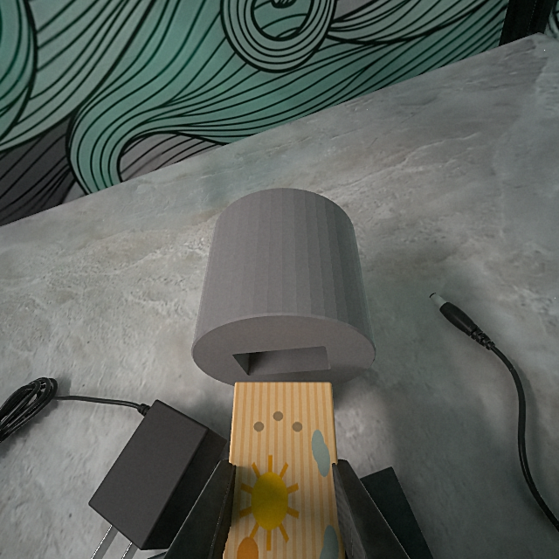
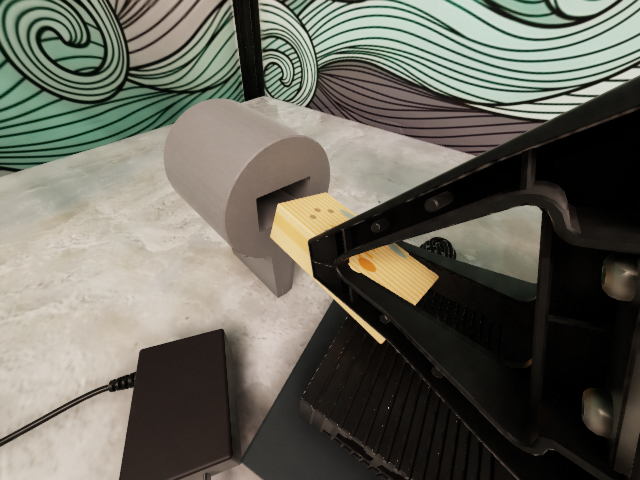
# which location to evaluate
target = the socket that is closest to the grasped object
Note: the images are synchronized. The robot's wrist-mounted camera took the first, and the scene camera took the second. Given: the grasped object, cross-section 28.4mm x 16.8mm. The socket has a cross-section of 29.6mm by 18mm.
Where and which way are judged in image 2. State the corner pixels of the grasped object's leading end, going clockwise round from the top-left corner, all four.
(276, 202), (326, 191), (315, 221), (269, 237)

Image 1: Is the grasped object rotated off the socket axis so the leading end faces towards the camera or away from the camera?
towards

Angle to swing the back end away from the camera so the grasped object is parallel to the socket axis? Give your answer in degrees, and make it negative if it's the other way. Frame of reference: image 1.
-5

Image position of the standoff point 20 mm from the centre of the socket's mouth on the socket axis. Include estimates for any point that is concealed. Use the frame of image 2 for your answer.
(316, 226)

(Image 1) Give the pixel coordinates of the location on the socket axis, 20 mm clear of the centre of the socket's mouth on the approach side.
(283, 426)

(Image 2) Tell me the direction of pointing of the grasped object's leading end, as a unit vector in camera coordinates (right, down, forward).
[-0.69, -0.59, 0.41]

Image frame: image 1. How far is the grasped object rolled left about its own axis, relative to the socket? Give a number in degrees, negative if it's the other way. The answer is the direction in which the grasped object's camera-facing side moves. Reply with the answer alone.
-12

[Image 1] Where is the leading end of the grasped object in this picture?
(283, 389)

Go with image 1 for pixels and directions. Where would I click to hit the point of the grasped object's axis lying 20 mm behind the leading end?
(283, 461)

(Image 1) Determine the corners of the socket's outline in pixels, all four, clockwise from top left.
(231, 354), (325, 345), (331, 369), (248, 375)

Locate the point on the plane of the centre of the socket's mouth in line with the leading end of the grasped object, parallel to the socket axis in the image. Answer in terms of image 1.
(283, 361)

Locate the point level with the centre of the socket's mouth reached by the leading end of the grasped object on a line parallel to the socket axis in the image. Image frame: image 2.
(285, 203)

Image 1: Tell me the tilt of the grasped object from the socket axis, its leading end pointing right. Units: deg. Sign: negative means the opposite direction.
0

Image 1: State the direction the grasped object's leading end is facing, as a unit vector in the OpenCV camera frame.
[0.01, -0.84, 0.54]

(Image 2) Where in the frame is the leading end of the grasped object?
(298, 213)

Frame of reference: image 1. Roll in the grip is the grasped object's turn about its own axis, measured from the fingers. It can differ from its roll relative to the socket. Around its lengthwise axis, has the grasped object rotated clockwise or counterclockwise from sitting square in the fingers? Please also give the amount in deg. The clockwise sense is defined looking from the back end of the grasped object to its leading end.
1° counterclockwise

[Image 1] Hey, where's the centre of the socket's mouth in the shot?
(283, 362)

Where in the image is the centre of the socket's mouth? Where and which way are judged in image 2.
(285, 203)

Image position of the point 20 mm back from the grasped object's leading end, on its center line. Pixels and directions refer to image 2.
(331, 240)
